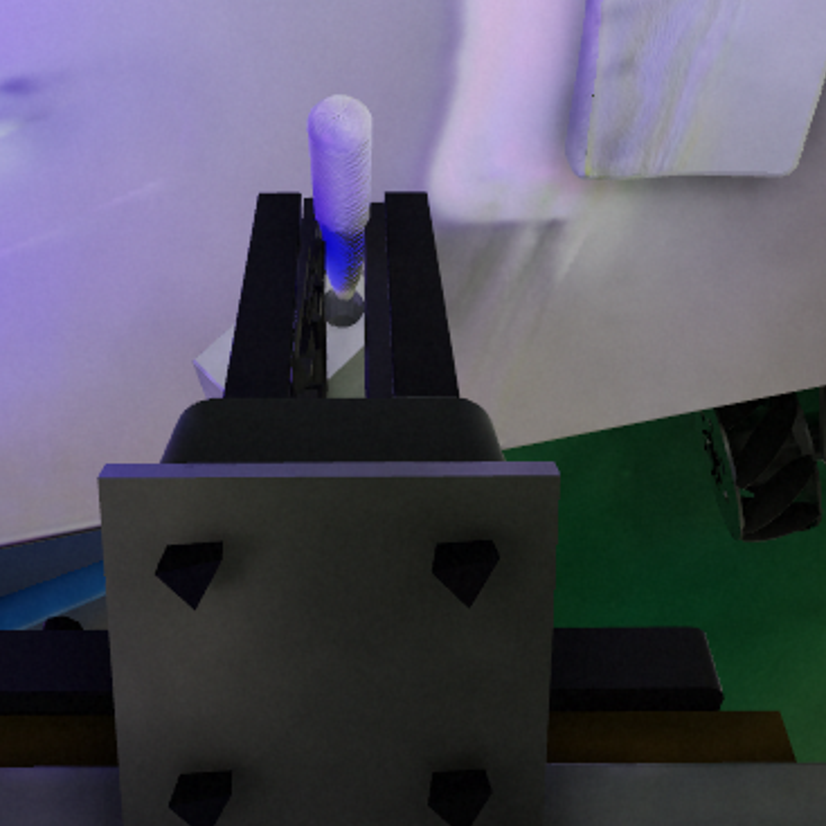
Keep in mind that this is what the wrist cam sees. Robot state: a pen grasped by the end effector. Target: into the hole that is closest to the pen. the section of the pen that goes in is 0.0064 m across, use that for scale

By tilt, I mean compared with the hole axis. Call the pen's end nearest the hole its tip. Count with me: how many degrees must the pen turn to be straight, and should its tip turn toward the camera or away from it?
3.1 degrees, toward the camera.
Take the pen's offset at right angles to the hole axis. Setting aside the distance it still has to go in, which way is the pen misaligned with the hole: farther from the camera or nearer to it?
Nearer
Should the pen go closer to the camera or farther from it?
Farther
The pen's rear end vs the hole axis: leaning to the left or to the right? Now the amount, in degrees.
0.8° left
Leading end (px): (344, 292)
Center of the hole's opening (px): (342, 306)
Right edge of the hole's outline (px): (364, 307)
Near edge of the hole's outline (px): (341, 327)
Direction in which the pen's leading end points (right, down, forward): [0.00, 0.34, 0.94]
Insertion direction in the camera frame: [-0.02, 0.39, 0.92]
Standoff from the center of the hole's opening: 24.0 mm
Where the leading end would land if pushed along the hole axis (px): (344, 340)
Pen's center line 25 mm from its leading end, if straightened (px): (345, 230)
